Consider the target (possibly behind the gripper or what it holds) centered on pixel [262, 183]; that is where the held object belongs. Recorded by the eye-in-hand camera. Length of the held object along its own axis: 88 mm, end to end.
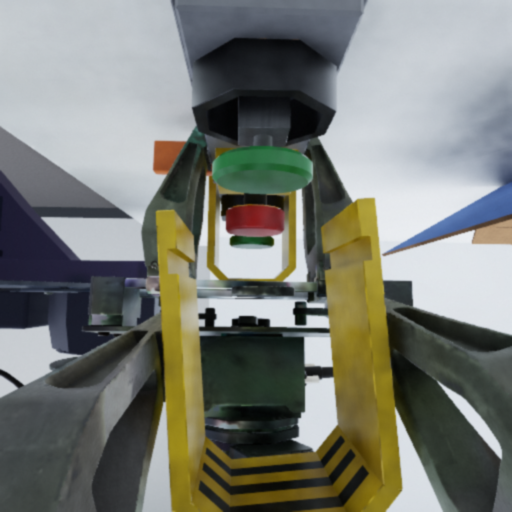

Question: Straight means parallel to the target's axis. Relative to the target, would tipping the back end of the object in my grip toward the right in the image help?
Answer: No
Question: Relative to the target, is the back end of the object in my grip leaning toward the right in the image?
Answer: Yes
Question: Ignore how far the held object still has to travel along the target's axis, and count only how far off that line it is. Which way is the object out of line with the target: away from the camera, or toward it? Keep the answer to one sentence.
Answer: It is out of line away from the camera.
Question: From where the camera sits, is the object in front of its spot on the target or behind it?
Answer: behind
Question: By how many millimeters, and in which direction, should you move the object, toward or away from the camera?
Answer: 3.2 mm toward the camera
